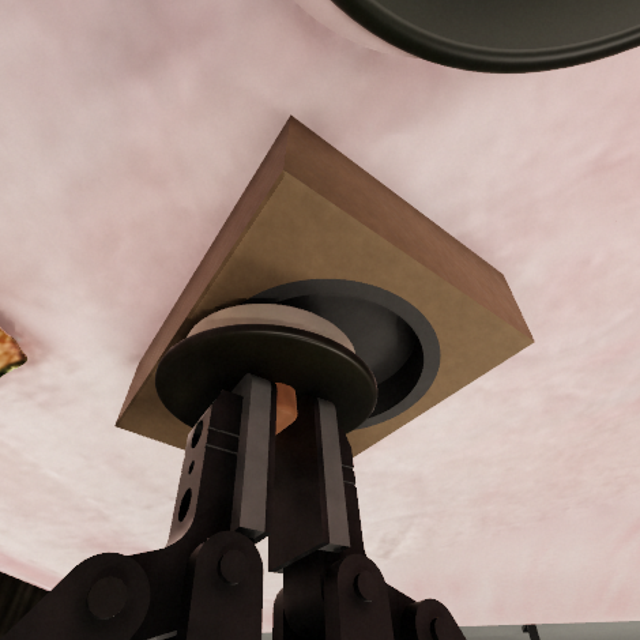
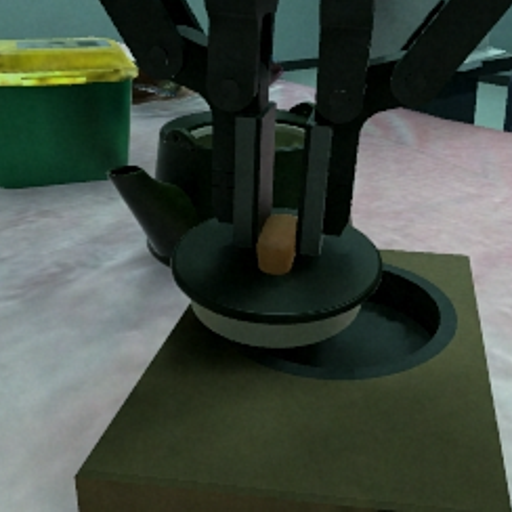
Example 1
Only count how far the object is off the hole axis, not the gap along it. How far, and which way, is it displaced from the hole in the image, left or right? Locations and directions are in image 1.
16 mm left
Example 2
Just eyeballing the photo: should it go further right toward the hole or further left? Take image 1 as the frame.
It should go further right.
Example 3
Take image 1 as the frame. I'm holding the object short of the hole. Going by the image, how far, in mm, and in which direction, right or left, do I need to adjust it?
16 mm, right
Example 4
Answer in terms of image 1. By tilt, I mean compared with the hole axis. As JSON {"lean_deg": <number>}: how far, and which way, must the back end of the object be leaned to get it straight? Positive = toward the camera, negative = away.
{"lean_deg": 6.1}
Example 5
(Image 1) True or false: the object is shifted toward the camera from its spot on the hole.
True
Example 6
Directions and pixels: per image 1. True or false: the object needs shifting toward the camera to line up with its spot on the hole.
False
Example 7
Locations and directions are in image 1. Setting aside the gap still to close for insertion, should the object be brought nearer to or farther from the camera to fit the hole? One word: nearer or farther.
farther
